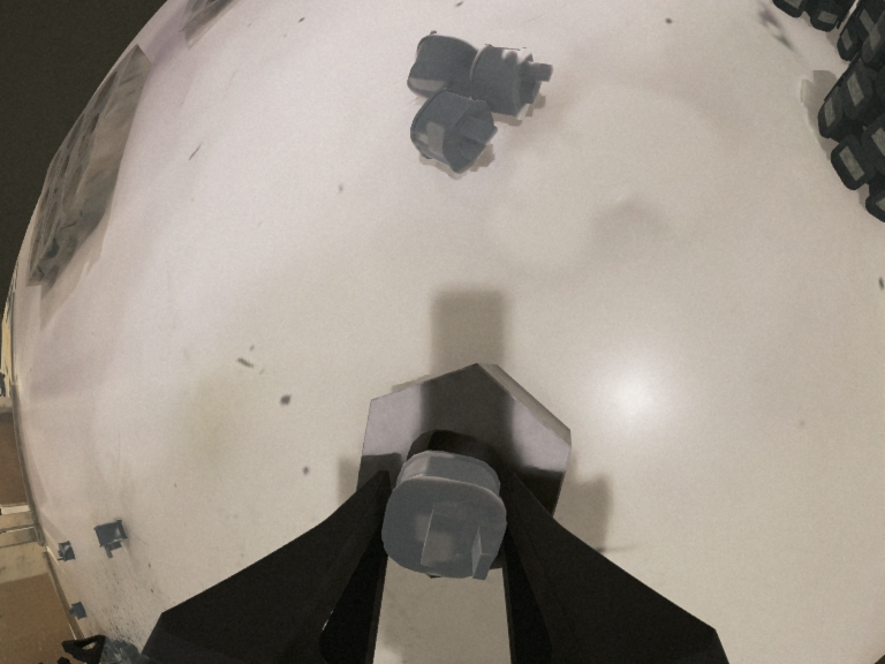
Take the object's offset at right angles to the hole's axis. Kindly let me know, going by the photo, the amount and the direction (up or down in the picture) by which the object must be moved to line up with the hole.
Up, 4 mm
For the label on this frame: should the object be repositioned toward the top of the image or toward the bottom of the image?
Top
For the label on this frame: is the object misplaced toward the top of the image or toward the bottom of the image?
Bottom
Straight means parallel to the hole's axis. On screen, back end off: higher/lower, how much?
Lower, 7.7°
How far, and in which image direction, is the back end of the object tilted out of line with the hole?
15.6° to the right
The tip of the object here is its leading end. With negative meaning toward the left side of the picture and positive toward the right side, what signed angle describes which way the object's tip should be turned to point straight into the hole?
+15.6°
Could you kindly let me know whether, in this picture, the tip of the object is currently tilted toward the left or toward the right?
The tip is tilted toward the left.
